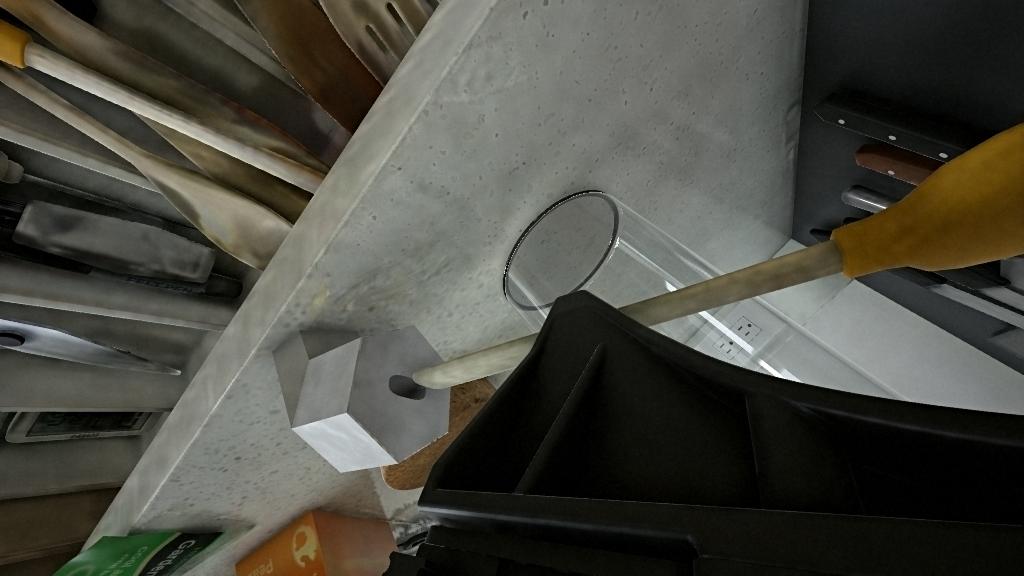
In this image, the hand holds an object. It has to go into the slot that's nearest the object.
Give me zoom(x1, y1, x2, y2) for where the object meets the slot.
zoom(310, 250, 550, 490)
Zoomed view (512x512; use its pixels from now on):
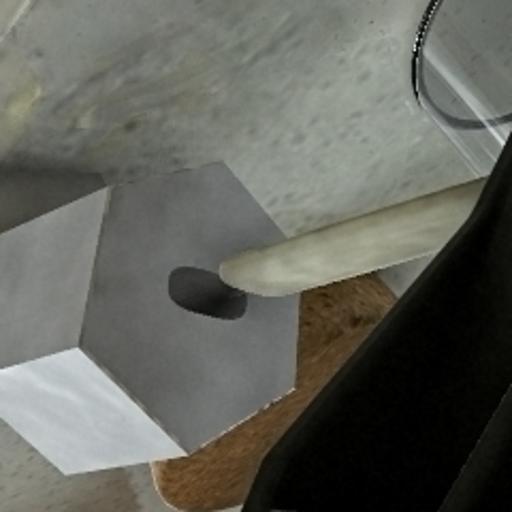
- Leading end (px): [246, 280]
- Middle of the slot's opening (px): [209, 293]
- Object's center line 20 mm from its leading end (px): [315, 259]
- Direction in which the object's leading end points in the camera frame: [-0.79, 0.33, 0.52]
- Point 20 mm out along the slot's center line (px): [274, 273]
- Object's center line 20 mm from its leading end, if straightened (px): [316, 258]
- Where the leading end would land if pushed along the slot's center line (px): [208, 292]
